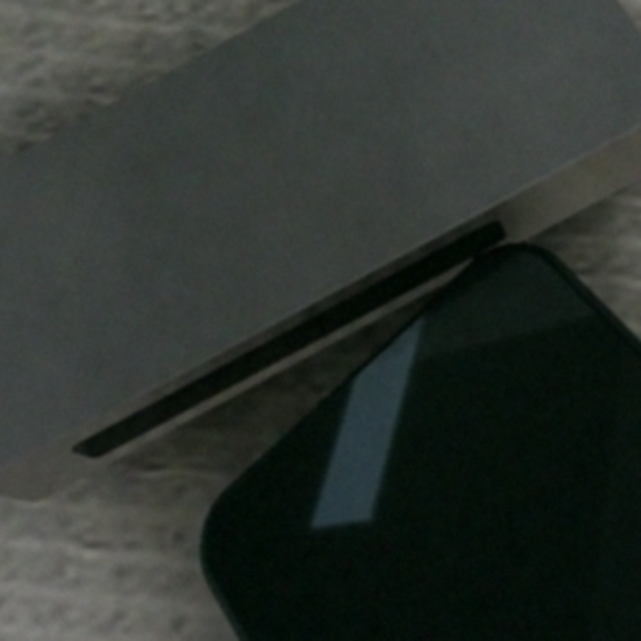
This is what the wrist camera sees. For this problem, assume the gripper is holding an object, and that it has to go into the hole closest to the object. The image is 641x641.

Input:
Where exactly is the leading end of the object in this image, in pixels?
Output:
(354, 378)
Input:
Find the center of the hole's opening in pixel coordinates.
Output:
(291, 342)
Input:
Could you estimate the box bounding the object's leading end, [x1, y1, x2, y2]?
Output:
[197, 236, 505, 516]
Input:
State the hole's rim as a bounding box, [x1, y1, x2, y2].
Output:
[65, 217, 507, 459]
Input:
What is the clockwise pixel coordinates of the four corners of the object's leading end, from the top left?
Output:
(197, 508), (492, 236), (505, 251), (219, 516)
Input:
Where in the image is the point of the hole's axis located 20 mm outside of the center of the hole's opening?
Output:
(340, 453)
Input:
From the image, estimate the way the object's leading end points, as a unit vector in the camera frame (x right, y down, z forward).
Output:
[-0.56, -0.60, 0.57]
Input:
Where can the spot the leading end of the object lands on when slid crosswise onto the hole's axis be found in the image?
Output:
(312, 389)
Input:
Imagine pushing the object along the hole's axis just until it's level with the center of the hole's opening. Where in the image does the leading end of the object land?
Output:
(332, 332)
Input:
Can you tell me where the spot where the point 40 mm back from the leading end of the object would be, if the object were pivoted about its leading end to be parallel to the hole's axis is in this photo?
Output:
(463, 615)
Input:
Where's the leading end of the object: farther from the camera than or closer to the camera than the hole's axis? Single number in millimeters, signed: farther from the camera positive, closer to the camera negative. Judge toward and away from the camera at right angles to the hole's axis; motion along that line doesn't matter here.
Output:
+4
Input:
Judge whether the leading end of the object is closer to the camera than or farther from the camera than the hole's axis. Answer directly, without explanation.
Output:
Farther
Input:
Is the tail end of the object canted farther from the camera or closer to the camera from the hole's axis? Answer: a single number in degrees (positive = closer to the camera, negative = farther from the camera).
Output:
+11
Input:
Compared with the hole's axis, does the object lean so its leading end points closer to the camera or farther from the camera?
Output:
Farther
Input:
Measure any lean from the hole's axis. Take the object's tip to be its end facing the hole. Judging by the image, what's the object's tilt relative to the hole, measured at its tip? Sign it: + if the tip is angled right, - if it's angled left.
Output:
-11°
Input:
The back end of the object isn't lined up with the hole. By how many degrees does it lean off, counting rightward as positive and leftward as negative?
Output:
+11°
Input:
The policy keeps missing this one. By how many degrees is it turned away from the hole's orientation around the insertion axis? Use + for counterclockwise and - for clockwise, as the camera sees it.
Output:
6°
